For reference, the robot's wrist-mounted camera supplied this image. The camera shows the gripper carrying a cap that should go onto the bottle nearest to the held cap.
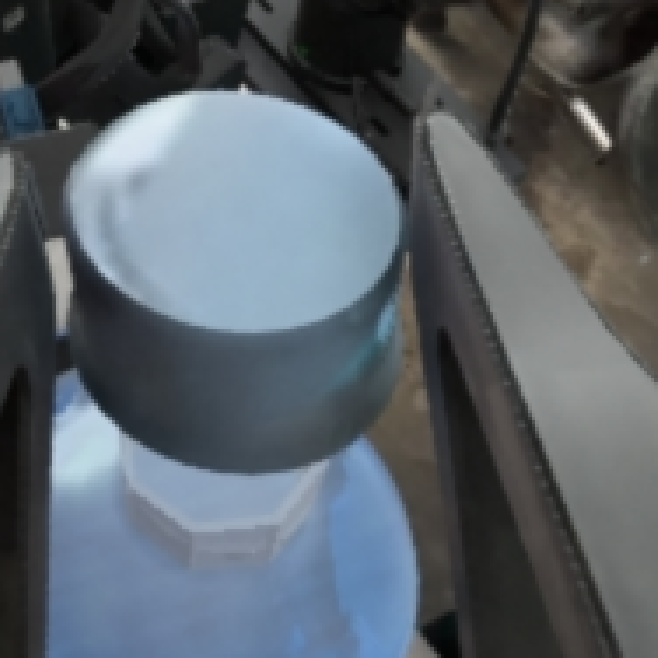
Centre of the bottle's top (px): x=224, y=434
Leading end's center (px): x=235, y=331
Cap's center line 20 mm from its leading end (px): x=249, y=202
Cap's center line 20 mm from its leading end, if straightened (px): x=250, y=219
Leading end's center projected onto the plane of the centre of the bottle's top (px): x=218, y=464

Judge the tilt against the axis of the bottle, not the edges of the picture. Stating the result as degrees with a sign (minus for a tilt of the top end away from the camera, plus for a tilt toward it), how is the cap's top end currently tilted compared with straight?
-5°

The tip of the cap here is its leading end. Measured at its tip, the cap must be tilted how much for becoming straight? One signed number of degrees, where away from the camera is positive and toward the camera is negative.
+5°

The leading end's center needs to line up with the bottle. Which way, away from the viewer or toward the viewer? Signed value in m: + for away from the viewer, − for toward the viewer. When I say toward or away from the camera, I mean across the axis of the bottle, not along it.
0.0044

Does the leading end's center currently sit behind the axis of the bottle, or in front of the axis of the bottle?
In front

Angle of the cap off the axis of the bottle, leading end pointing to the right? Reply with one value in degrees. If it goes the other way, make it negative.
1
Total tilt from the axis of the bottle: 5 deg
